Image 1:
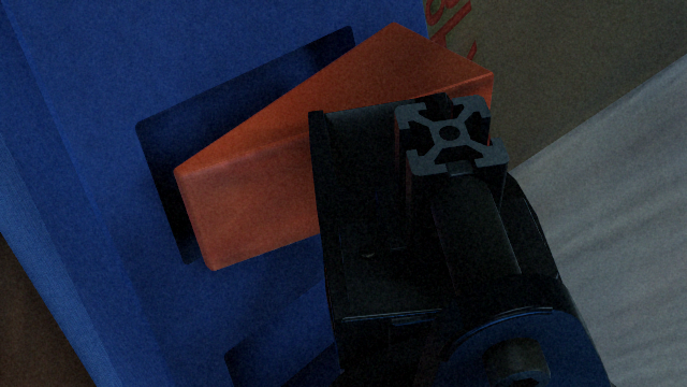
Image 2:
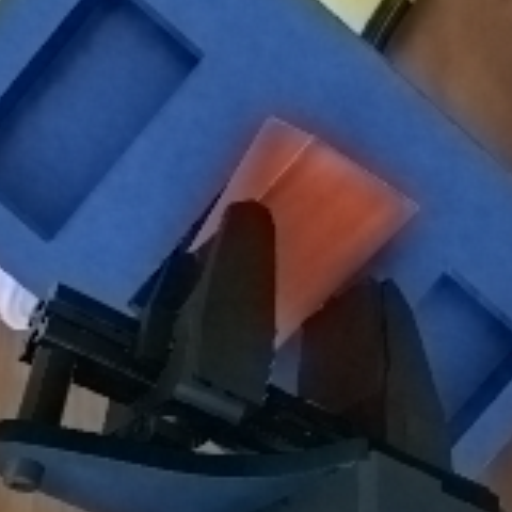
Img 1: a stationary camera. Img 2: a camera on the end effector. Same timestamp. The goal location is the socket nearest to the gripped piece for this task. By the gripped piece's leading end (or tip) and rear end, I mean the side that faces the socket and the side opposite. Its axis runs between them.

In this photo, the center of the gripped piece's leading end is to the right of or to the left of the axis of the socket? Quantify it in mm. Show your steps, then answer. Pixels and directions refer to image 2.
Leading end at (252, 255), socket at (249, 254)
Gap along the axis ≈ 8.2 mm
Pushed straight in, it lands at (251, 254)
Its miss has a component of 1.4 px to the right
Scale that way ≈ 4.13 px/mm
Offset = 1.4 / 4.13 = 0.3 mm
Answer: Right, 0.3 mm

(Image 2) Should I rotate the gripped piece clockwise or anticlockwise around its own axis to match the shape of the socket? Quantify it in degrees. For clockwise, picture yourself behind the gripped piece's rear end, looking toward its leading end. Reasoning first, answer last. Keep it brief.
Across its leading end, its midline runs from (189, 357) to (319, 147)
Matched to the socket, that would run from (172, 348) to (335, 160)
So it's rolled about 10° anticlockwise
Answer: Clockwise, 10 degrees

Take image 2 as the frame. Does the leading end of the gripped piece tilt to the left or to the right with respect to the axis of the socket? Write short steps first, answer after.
Leading end at (252, 255)
20 mm back along its center line: (281, 284)
If it were straight, that would be at (256, 258)
The difference has a component of 25.4 px to the right
At about 4.79 px/mm, that's 25.4 / 4.79 = 5.3 mm
Its rear end leans asin(5.3 / 20) = 15° that way, so its leading end points to the left
Answer: Left

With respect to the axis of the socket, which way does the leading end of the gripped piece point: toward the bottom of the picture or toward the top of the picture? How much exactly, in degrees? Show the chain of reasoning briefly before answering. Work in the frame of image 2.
Leading end at (252, 255)
20 mm back along its center line: (281, 284)
If it were straight, that would be at (256, 258)
The difference has a component of 26.8 px toward the bottom of the picture
At about 4.79 px/mm, that's 26.8 / 4.79 = 5.6 mm
Its rear end leans asin(5.6 / 20) = 16° that way, so its leading end points toward the top of the picture
Answer: Up, 16 degrees
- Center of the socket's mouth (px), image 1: (273, 136)
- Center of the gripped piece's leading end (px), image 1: (299, 141)
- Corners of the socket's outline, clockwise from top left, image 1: (130, 125), (350, 24), (377, 144), (185, 266)
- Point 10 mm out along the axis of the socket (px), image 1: (304, 141)
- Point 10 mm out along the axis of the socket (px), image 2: (251, 256)
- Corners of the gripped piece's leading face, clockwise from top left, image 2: (268, 114), (367, 178), (238, 380), (136, 333)
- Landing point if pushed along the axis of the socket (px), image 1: (275, 137)

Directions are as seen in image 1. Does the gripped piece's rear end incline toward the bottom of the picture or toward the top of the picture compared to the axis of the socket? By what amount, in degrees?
Down, 20 degrees

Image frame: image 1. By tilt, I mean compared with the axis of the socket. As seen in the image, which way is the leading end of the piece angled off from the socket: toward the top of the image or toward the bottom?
top
